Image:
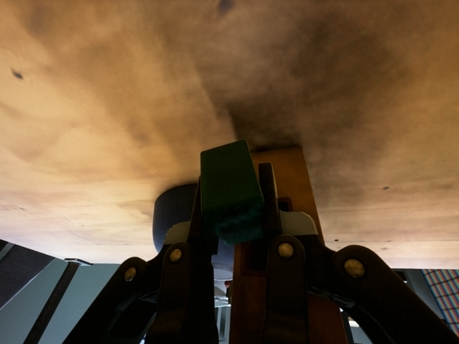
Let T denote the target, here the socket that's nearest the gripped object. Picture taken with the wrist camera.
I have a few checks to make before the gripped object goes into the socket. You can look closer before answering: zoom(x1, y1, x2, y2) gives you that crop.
zoom(160, 160, 330, 330)
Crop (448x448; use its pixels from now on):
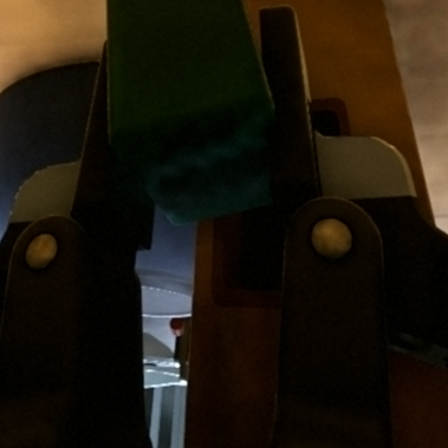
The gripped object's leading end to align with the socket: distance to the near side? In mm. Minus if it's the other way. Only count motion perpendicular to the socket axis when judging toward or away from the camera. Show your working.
Leading end at [218, 131], socket at [283, 192]
Gap along the axis ≈ 13.0 mm
Pushed straight in, it lands at [230, 156]
Its miss has a component of 52.4 px to the far side
Scale that way ≈ 4.03 px/mm
Offset = 52.4 / 4.03 = 13.0 mm
So: 13.0
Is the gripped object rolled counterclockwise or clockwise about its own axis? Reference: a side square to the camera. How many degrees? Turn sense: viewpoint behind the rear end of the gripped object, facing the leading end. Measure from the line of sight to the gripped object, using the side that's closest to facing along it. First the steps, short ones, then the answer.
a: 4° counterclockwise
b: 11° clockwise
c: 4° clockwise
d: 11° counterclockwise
Across its leading end, its midline runs from [164, 144] to [274, 117]
Square to the camera, that would run from [166, 154] to [270, 108]
So it's rolled about 11° clockwise
So: b
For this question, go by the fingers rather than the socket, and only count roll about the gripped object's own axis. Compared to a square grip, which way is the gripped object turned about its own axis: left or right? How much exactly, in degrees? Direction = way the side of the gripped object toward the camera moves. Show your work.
Across its leading end, its midline runs from [164, 144] to [274, 117]
Square in the fingers, that would run from [164, 136] to [276, 125]
So it's rolled about 10° right
So: right, 10°
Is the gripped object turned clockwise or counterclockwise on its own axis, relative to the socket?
counterclockwise
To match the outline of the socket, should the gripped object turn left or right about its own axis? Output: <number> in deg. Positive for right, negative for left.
-12
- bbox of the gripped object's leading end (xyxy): [157, 51, 298, 229]
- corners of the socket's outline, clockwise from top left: [226, 117], [336, 109], [360, 291], [221, 289]
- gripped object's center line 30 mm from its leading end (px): [182, 50]
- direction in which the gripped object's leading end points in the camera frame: [0.27, 0.63, 0.73]
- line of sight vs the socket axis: 23°
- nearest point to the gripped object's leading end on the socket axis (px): [275, 167]
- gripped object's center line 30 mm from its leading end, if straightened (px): [180, 51]
